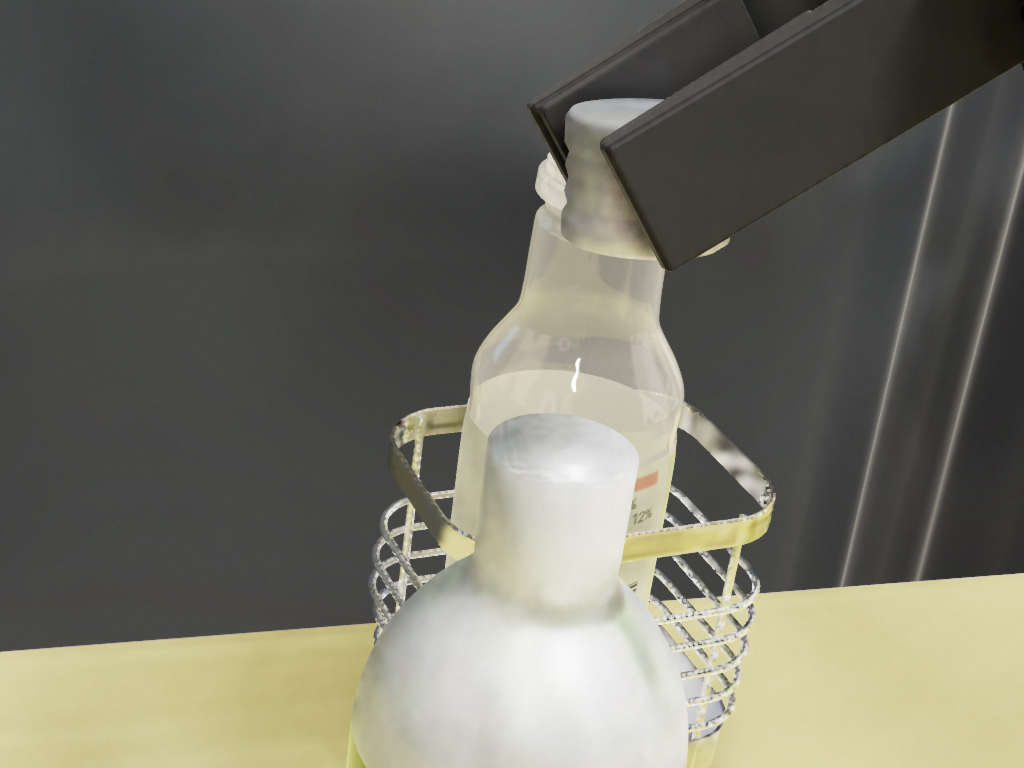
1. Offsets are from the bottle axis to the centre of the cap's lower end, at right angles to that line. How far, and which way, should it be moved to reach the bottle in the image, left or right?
8.1 mm left

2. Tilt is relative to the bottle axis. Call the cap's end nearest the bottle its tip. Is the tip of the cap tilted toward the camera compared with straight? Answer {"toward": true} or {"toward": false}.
{"toward": true}

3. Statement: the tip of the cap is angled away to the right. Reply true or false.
true

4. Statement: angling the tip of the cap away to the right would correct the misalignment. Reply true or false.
false

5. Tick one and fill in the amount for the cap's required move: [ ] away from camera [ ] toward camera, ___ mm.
Toward camera, 9.4 mm

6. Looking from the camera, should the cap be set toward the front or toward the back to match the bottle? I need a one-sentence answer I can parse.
It should be set toward the front.

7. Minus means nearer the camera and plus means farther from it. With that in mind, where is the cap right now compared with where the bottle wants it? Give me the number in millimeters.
+9.4 mm
